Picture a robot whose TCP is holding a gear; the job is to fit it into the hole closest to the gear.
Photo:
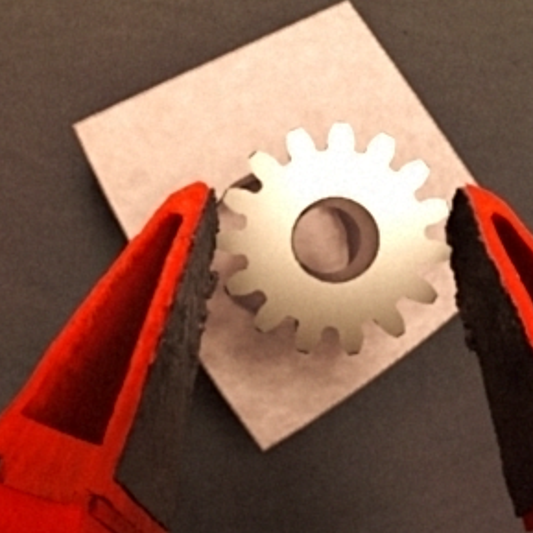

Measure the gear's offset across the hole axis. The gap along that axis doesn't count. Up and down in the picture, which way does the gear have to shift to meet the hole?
Up
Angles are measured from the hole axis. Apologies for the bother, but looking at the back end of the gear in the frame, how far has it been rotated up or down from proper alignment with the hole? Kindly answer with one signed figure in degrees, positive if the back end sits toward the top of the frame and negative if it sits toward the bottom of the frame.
-7°
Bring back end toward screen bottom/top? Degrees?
Toward screen top, 7°
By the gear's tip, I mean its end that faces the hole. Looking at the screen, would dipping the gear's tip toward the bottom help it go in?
Yes
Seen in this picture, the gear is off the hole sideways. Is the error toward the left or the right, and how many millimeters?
Toward the right, 2.9 mm
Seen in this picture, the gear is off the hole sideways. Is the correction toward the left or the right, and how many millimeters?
Toward the left, 2.9 mm
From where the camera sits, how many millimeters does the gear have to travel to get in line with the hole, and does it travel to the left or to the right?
2.9 mm, to the left
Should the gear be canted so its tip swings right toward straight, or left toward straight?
Left
